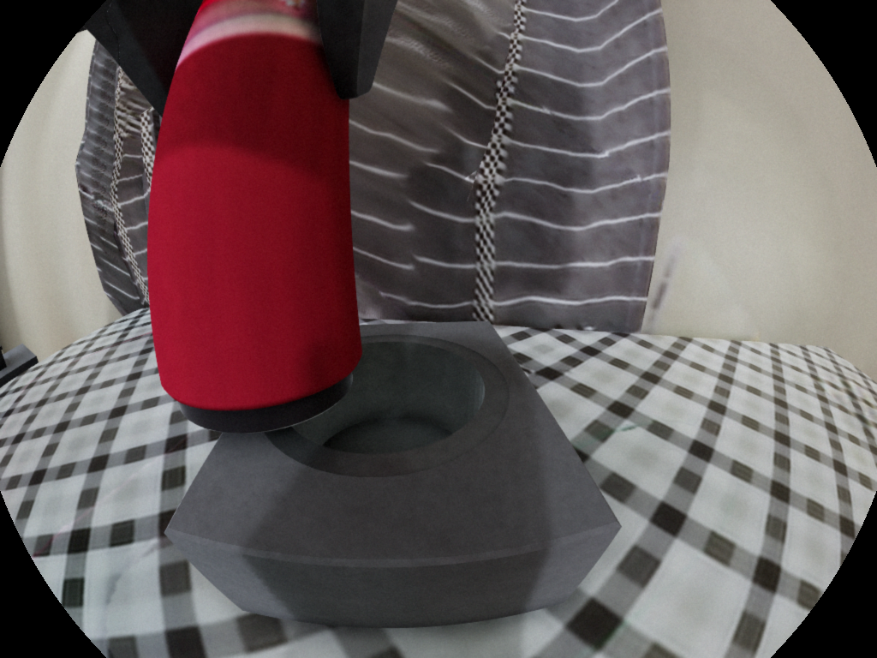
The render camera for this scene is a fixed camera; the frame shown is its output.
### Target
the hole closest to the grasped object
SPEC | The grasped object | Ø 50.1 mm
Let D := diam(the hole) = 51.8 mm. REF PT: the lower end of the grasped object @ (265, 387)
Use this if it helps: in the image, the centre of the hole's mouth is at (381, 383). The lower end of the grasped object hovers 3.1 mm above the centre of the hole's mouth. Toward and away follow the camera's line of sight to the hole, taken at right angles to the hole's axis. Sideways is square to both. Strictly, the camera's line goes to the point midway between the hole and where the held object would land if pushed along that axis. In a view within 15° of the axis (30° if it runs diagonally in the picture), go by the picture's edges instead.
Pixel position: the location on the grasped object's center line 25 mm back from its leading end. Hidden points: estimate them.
(251, 284)
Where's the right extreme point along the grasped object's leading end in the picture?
(351, 377)
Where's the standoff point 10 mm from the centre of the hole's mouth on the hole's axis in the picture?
(378, 347)
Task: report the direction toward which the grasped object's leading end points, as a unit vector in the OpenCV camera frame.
[-0.01, 0.97, 0.26]
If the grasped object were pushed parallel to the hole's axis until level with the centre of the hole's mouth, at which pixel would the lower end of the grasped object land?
(268, 397)
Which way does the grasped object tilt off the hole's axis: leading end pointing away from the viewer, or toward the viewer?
Toward
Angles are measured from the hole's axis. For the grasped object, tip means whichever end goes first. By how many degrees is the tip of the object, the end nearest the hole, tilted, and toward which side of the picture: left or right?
3° to the left
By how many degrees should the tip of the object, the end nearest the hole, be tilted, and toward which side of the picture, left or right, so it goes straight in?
3° to the right
